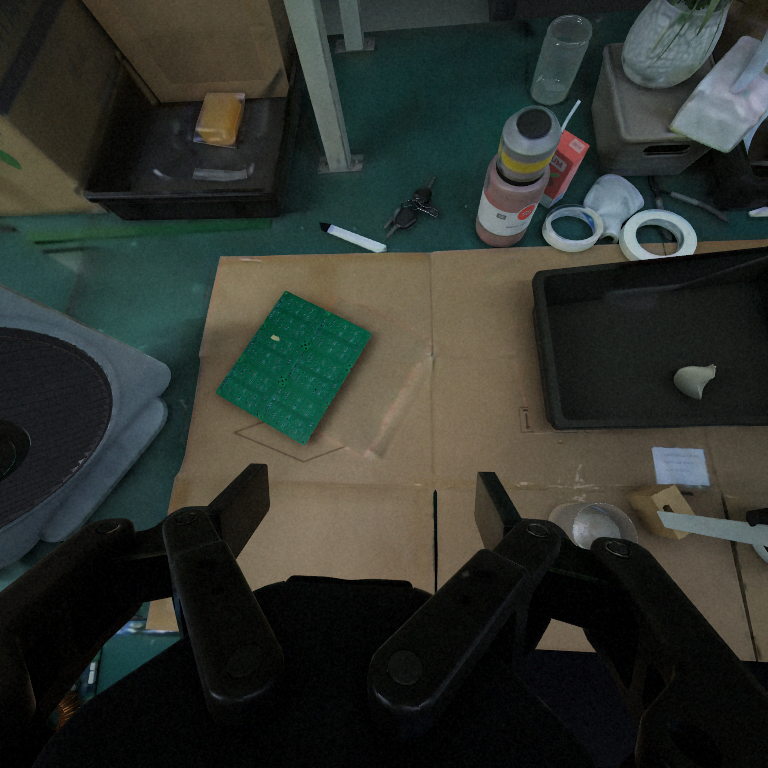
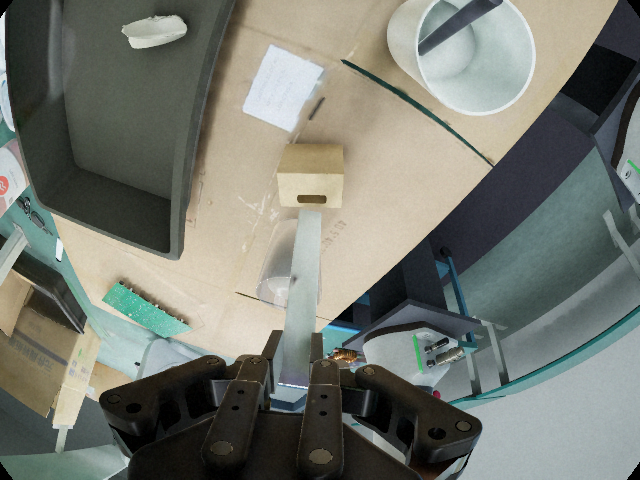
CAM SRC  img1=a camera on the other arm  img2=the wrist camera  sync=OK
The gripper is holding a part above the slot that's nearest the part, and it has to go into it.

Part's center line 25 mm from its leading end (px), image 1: [676, 521]
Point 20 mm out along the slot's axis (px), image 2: [310, 214]
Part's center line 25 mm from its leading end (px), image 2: [308, 231]
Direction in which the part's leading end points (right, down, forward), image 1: [0.10, 0.27, 0.96]
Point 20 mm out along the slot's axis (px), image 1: [683, 516]
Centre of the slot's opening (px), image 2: [311, 199]
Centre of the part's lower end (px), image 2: [310, 212]
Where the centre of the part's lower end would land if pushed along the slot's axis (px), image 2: [310, 211]
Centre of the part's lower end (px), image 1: [662, 519]

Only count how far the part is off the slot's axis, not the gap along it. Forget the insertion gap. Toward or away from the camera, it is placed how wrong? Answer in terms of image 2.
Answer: Too far away from the camera

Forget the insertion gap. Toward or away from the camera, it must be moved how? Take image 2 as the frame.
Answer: Toward the camera
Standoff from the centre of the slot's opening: 1.5 mm

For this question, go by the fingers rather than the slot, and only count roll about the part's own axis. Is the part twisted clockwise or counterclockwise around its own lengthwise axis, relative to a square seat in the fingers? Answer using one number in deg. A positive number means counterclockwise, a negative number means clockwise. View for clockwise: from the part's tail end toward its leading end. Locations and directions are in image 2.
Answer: -6
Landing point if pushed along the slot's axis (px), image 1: [661, 518]
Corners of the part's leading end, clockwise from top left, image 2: [299, 209], [321, 211], [321, 215], [299, 212]

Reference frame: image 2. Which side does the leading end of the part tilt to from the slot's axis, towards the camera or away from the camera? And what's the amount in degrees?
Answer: 1 degree towards
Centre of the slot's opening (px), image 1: [671, 515]

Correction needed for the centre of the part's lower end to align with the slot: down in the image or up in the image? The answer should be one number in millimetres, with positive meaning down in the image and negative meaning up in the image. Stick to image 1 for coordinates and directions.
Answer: -5.9

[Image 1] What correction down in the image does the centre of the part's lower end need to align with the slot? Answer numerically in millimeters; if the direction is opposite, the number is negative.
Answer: -5.9
